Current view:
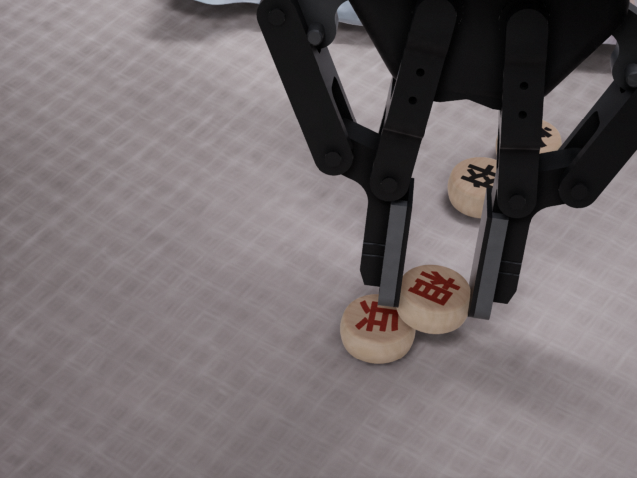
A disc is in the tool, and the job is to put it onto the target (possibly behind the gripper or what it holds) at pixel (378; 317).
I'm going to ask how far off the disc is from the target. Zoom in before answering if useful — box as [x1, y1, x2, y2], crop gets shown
[280, 148, 610, 478]
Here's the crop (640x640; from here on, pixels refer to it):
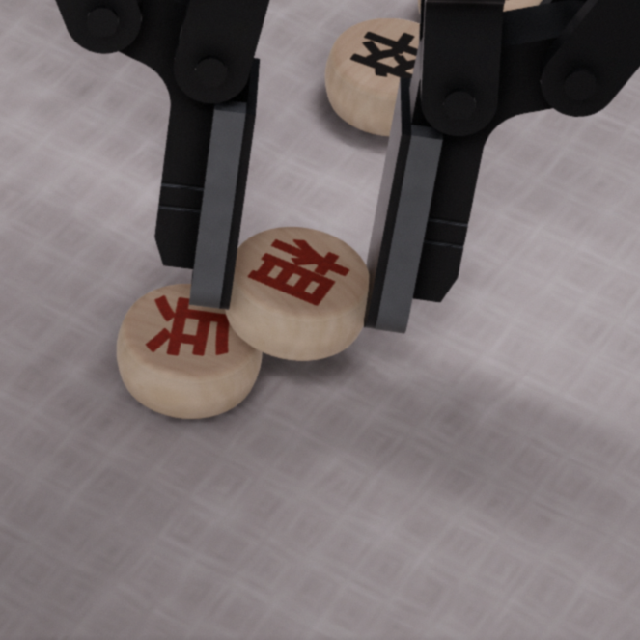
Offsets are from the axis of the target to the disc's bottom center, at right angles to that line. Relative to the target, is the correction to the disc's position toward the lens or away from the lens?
Toward the lens
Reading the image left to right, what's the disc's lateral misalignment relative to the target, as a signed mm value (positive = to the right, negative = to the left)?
+17 mm
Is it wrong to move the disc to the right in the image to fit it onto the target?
Yes
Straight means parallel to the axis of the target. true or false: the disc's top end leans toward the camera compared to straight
false
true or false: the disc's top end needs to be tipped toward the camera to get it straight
true
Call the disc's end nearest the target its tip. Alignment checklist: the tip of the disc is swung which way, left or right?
left
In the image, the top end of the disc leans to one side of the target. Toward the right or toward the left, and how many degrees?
Toward the right, 2.9°
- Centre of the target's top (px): (190, 328)
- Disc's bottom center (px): (293, 316)
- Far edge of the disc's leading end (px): (296, 271)
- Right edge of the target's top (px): (259, 334)
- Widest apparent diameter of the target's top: 137 px
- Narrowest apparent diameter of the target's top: 97 px
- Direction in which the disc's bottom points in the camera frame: [-0.08, 0.77, 0.64]
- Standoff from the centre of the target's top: 3 mm
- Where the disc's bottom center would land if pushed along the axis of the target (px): (291, 328)
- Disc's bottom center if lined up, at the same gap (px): (191, 316)
